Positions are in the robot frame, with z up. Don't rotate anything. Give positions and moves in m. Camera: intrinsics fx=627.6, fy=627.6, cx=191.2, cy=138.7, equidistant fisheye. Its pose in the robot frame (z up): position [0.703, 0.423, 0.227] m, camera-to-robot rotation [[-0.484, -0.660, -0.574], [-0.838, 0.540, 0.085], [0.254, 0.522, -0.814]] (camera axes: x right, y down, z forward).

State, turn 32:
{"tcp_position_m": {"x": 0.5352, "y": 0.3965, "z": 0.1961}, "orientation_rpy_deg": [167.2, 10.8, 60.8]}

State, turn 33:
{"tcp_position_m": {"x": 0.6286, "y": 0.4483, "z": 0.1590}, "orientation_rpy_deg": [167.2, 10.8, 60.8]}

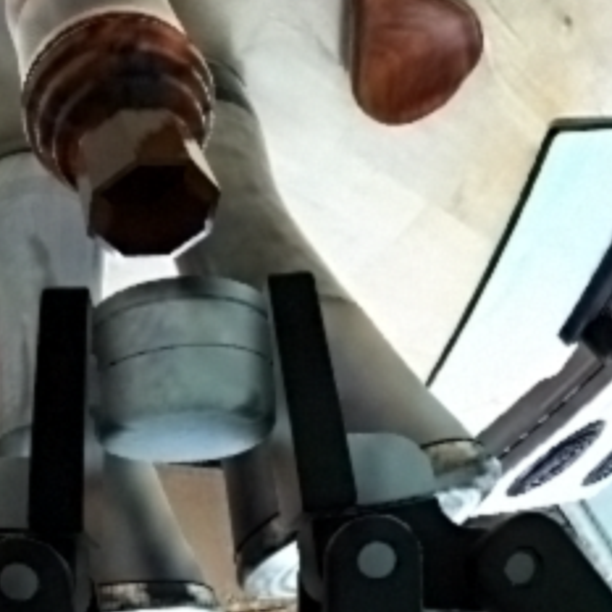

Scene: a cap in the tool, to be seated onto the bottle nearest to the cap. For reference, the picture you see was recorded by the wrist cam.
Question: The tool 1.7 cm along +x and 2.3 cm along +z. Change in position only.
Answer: {"x": 0.0170, "y": 0.0000, "z": 0.0230}
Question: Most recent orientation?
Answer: [167.2, 10.8, 60.8]
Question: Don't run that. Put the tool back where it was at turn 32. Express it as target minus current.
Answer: {"x": -0.0934, "y": -0.0518, "z": 0.0371}
